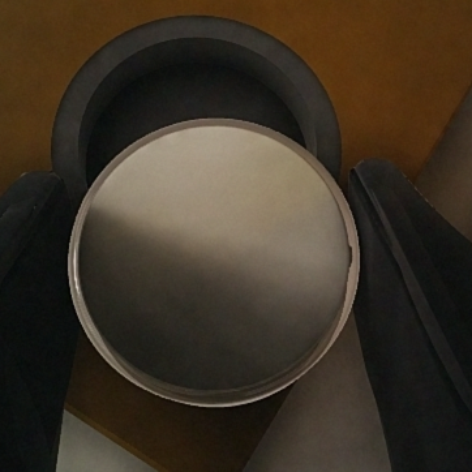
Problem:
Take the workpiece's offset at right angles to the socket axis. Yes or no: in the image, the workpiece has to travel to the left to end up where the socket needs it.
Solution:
Yes

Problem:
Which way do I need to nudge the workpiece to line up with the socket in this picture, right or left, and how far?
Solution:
Left, 5 mm

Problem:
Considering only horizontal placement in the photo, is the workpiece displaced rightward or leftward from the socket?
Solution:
It's displaced rightward.

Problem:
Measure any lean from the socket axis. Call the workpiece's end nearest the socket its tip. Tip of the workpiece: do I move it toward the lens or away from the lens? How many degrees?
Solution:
Toward the lens, 2°

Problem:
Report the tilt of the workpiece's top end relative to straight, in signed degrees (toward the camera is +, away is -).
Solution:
+2°

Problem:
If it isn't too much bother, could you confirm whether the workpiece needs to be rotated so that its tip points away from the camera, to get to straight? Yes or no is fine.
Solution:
No

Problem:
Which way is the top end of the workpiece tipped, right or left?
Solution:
It's tipped left.

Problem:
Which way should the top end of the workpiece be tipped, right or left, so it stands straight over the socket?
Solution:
It should be tipped right.

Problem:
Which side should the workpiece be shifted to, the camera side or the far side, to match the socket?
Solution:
The far side, 23 mm.

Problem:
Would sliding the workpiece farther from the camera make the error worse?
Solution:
No

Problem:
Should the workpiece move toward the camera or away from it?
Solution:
away
